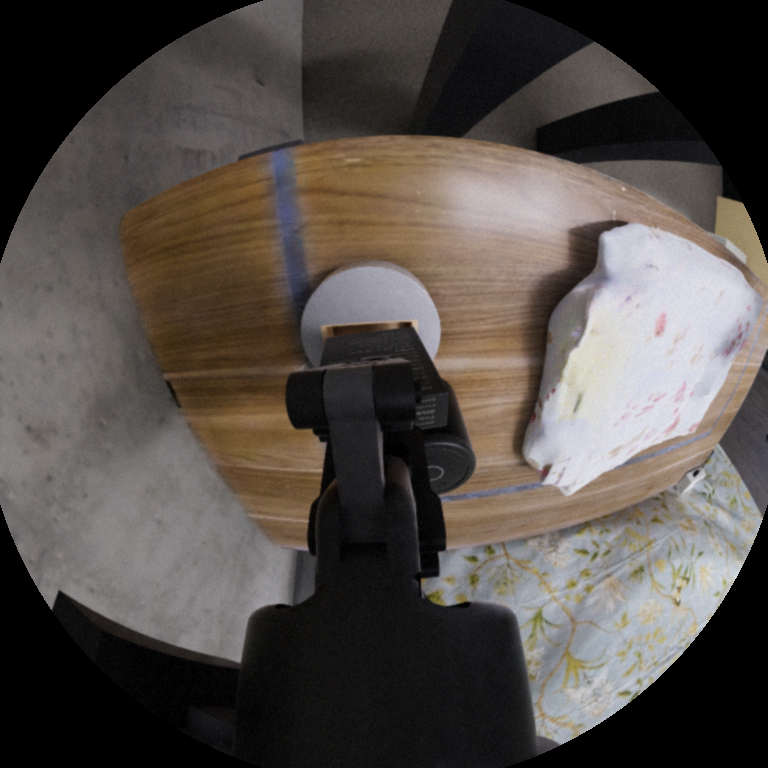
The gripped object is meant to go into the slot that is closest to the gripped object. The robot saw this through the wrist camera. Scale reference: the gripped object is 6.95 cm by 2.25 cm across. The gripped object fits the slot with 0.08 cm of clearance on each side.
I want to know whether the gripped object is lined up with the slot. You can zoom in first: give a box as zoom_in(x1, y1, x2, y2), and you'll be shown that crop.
zoom_in(290, 270, 460, 440)
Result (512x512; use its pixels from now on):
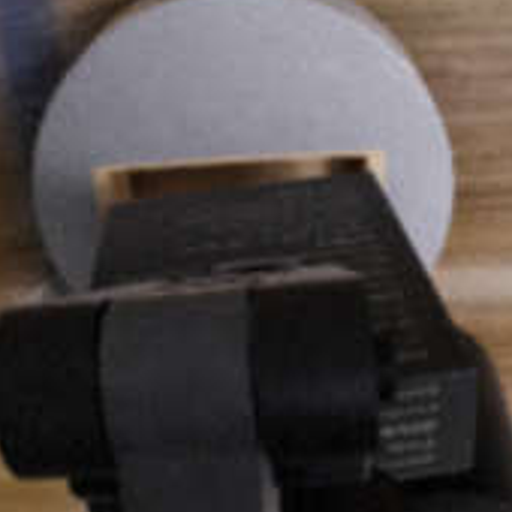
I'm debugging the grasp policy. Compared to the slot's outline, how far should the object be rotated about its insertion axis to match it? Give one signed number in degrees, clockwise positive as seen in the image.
2°
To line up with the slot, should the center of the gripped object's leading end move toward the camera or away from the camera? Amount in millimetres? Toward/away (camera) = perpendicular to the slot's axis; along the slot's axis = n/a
0.3 mm away
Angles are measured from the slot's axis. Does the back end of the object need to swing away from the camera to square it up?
Yes
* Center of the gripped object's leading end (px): (244, 224)
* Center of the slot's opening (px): (240, 202)
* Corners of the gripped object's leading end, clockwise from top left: (106, 203), (373, 169), (376, 246), (122, 279)
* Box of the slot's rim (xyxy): [108, 155, 369, 248]
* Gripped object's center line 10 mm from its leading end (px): (246, 241)
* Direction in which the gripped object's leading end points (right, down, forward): [-0.10, -0.54, 0.84]
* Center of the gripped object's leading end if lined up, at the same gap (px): (238, 225)
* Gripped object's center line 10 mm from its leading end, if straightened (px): (243, 242)
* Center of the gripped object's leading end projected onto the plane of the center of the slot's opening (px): (246, 201)
